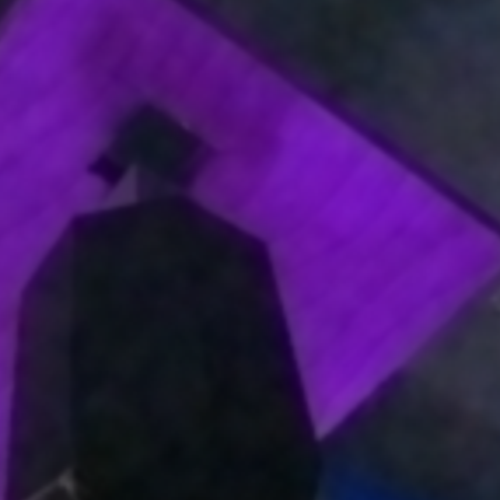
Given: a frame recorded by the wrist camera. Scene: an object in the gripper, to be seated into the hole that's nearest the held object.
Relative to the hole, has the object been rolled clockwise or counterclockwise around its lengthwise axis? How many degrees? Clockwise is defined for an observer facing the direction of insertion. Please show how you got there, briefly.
Across its leading end, its midline runs from (115, 182) to (171, 212)
Matched to the hole, that would run from (117, 180) to (169, 214)
So it's rolled about 4° counterclockwise
Answer: 4° counterclockwise
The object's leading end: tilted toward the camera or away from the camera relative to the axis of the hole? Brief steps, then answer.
Leading end at (143, 197)
30 mm back along its center line: (156, 341)
If it were straight, that would be at (156, 348)
The difference has a component of 6.9 px toward the camera
At about 7.72 px/mm, that's 6.9 / 7.72 = 0.9 mm
Its tail end leans asin(0.9 / 30) = 2° that way, so its leading end points away from the camera
Answer: Away
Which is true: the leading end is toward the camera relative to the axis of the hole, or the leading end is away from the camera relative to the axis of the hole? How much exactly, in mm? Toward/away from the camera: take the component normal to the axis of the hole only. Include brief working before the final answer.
Leading end at (143, 197), hole at (154, 161)
Gap along the axis ≈ 1.1 mm
Pushed straight in, it lands at (143, 193)
Its miss has a component of 31.1 px away from the camera
Scale that way ≈ 7.03 px/mm
Offset = 31.1 / 7.03 = 4.4 mm
Answer: 4.4 mm away
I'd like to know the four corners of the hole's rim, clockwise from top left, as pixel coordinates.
(146, 101), (221, 152), (162, 217), (87, 169)
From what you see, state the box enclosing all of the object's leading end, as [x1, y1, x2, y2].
[98, 157, 189, 236]
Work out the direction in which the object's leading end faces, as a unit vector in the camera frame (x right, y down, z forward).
[-0.11, -0.43, 0.90]
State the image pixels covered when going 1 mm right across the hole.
8.2
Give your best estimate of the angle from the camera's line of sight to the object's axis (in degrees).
29
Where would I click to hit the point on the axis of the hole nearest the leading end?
(155, 165)
